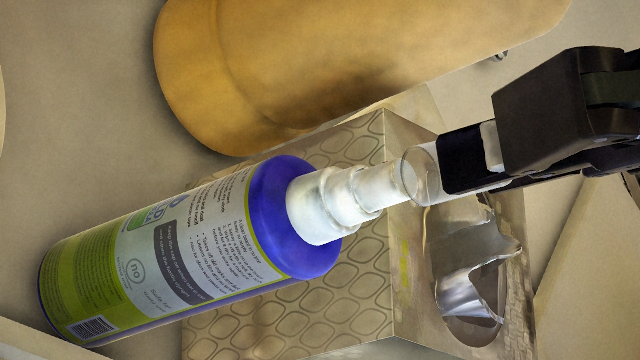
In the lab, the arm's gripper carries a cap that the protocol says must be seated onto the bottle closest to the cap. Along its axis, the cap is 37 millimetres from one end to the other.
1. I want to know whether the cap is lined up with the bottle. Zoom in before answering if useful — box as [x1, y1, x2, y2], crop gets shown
[350, 140, 450, 240]
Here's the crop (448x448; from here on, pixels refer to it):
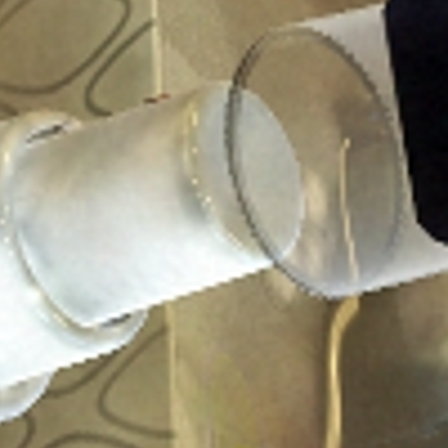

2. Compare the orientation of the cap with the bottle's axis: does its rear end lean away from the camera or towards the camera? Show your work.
If it were straight, the cap would be seen about 57° from end-on
It's seen about 52° from end-on
Its rear end leans 57 - 52 = 5° towards the camera, so its leading end points away from the camera
=> towards

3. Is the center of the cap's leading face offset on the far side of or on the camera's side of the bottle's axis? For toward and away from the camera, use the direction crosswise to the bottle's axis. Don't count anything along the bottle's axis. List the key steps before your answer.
Leading end at (314, 161), bottle at (249, 170)
Gap along the axis ≈ 3.9 mm
Pushed straight on, it lands at (277, 174)
Its miss has a component of 24.7 px away from the camera
Scale that way ≈ 6.67 px/mm
Offset = 24.7 / 6.67 = 3.7 mm
=> far side

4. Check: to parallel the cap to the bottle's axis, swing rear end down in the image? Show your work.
Leading end at (314, 161)
10 mm back along its center line: (408, 138)
If it were straight, that would be at (410, 127)
The difference has a component of 9.9 px down in the image
At about 12.19 px/mm, that's 9.9 / 12.19 = 0.8 mm
Its rear end leans asin(0.8 / 10) = 5° that way, so its leading end points up in the image
=> no

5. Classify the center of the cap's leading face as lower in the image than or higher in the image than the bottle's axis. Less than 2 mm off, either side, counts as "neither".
neither

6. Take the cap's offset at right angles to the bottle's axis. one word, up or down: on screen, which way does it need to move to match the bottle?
up

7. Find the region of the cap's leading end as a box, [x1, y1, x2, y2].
[224, 26, 401, 298]

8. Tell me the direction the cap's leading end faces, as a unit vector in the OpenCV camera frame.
[-0.73, 0.19, 0.66]

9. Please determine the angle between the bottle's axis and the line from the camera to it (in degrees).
56 deg

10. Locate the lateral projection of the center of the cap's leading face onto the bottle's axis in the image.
(286, 156)
